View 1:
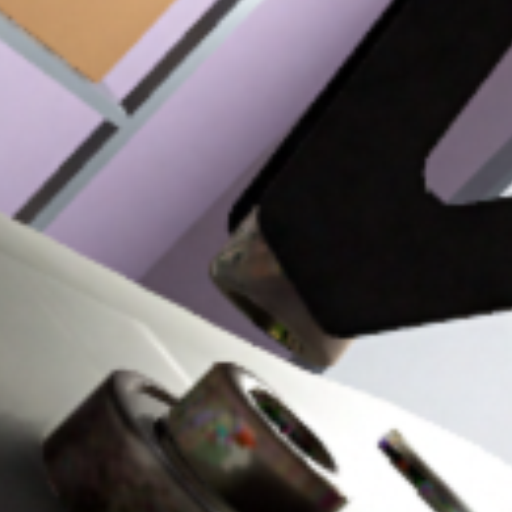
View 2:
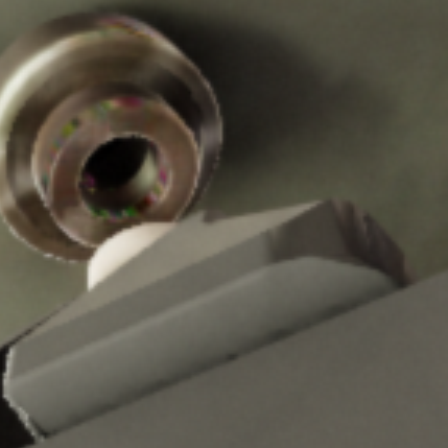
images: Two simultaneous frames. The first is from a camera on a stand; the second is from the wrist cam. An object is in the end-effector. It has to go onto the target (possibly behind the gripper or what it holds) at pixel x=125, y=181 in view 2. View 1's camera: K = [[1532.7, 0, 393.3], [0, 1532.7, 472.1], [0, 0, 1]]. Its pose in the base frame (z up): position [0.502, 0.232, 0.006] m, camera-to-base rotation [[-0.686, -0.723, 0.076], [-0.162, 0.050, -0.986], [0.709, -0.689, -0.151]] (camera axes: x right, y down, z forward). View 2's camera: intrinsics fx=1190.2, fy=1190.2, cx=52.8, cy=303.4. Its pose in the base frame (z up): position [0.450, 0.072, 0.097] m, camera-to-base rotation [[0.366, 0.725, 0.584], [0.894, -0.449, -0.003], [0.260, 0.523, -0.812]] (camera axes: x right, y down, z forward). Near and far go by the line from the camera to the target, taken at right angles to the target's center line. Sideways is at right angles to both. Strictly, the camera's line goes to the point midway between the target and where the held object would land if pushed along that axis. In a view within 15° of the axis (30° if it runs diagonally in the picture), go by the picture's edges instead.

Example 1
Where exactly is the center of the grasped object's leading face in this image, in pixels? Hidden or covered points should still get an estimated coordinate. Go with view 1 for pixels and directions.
(266, 321)

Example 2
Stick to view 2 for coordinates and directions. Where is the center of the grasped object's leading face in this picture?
(154, 266)

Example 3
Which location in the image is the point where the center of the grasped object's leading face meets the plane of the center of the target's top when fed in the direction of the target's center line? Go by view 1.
(230, 358)

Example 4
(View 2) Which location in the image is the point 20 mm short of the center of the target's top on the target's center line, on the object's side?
(185, 266)

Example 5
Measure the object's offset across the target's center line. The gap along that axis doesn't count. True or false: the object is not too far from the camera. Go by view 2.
False

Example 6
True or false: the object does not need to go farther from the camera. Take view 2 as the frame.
True

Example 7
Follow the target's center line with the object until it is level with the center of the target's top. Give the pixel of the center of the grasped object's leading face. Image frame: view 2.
(140, 245)

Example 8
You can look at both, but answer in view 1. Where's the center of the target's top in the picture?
(290, 425)

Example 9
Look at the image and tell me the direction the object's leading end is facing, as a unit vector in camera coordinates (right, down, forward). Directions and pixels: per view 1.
[-0.61, 0.78, -0.12]

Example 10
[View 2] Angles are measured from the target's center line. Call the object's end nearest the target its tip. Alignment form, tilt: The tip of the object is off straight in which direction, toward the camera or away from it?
The tip is off straight by 6.8° toward the camera.

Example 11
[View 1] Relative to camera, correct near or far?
Near

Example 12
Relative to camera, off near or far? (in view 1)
Far
